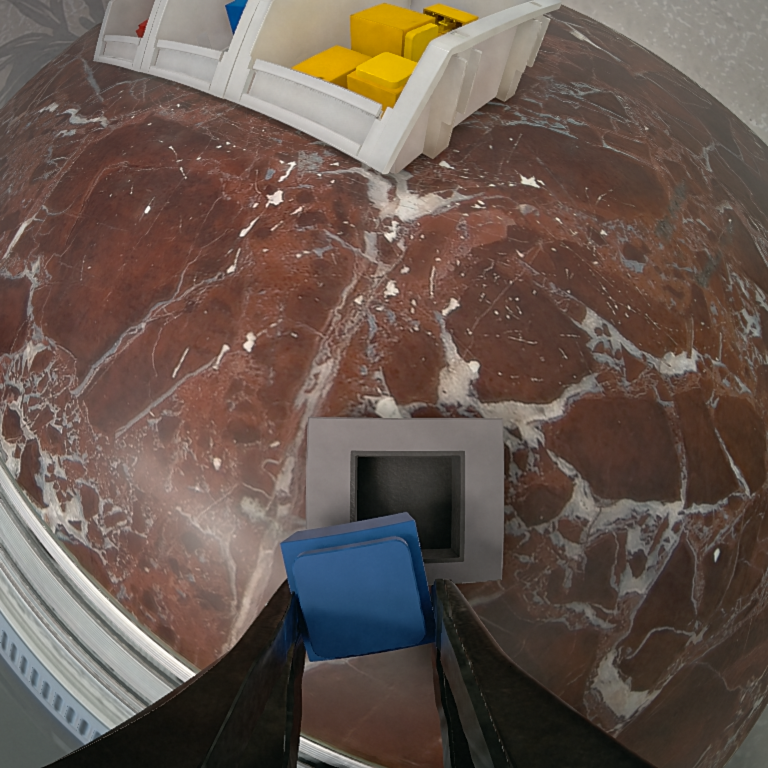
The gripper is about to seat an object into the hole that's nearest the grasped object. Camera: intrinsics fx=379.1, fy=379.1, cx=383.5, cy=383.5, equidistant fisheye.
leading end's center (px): (362, 576)
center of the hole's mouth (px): (408, 508)
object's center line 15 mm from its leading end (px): (360, 591)
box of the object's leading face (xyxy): [295, 511, 428, 633]
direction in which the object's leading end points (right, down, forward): [-0.03, 0.24, 0.97]
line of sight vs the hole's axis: 8°

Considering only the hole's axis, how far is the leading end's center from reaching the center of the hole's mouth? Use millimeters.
Can't tell exactly when looking along the axis: about 10 to 23 mm. A side view would settle it.
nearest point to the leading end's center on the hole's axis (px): (412, 513)
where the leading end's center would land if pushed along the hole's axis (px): (363, 564)

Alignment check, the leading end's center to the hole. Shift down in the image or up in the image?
up

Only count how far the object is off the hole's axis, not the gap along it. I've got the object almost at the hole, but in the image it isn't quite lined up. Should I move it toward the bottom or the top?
top

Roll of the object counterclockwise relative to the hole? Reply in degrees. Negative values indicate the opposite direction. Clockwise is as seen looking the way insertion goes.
12

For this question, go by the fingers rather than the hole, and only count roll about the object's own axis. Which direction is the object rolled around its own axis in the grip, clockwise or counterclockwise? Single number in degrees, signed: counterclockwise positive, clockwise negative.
12
